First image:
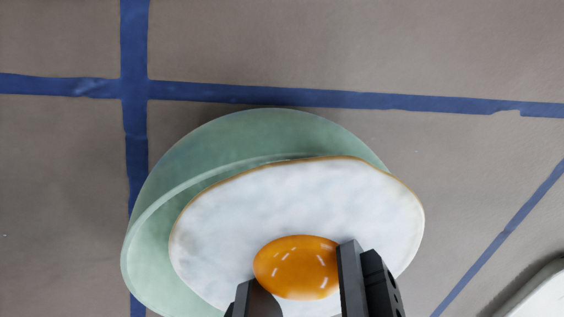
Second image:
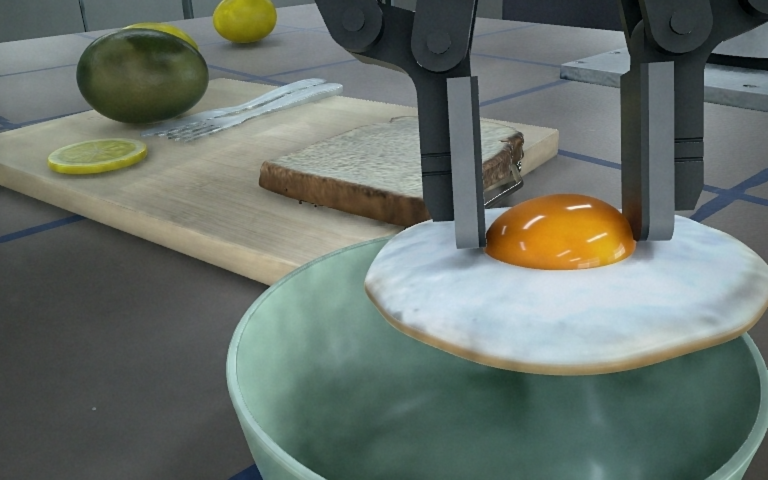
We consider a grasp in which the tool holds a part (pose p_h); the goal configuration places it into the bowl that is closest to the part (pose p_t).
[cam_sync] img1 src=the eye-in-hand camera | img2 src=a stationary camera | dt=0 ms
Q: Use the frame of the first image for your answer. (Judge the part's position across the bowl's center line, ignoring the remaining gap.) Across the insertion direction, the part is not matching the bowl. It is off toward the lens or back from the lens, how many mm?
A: Toward the lens, 17 mm.
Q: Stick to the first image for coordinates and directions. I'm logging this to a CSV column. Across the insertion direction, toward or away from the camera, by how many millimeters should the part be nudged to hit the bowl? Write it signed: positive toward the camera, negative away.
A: -17
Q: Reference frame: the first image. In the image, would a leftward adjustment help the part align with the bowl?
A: Yes
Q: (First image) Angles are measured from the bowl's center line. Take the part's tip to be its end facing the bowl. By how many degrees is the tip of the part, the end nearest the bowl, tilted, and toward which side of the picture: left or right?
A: 5° to the right
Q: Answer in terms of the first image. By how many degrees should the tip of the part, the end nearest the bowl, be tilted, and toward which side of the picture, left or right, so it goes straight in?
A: 5° to the left
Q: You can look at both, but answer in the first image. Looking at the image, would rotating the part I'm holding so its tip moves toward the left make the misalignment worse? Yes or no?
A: No
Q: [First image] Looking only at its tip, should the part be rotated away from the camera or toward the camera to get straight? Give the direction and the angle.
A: Toward the camera, 4°
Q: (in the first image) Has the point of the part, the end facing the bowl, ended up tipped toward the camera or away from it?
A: Away from it
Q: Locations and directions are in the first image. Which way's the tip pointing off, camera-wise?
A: Away from the camera.
